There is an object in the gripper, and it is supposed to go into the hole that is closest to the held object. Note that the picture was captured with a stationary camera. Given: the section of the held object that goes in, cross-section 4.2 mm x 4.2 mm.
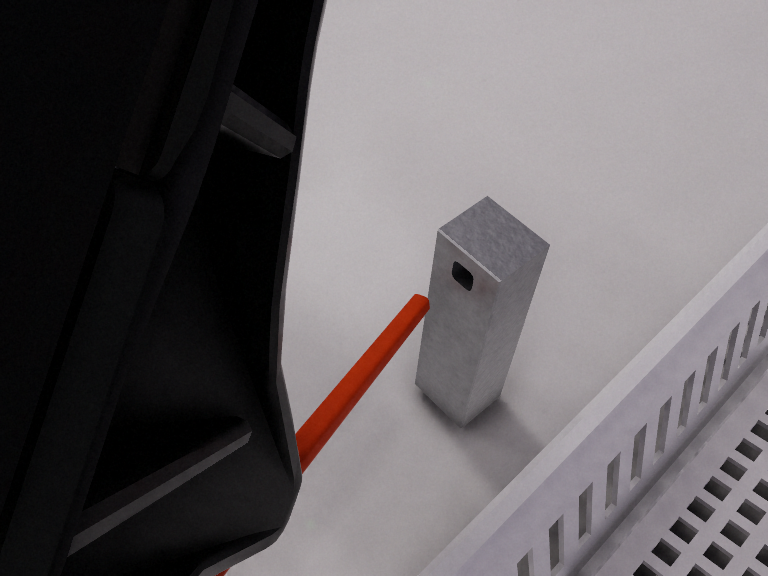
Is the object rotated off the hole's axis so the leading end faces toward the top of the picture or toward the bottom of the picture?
Up
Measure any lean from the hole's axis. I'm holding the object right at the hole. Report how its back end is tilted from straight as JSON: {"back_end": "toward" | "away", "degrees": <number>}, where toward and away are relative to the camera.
{"back_end": "toward", "degrees": 9.6}
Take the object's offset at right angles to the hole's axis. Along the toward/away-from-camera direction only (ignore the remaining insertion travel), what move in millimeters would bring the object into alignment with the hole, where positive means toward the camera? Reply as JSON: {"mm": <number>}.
{"mm": 9.8}
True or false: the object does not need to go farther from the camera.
True
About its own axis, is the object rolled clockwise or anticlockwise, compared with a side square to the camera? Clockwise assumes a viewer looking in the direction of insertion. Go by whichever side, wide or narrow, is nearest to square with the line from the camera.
Anticlockwise
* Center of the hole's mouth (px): (462, 276)
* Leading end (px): (422, 300)
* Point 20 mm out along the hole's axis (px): (393, 326)
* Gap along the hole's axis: 6.1 mm
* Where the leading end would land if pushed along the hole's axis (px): (442, 286)
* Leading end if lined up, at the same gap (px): (442, 290)
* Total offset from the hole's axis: 9.9 mm
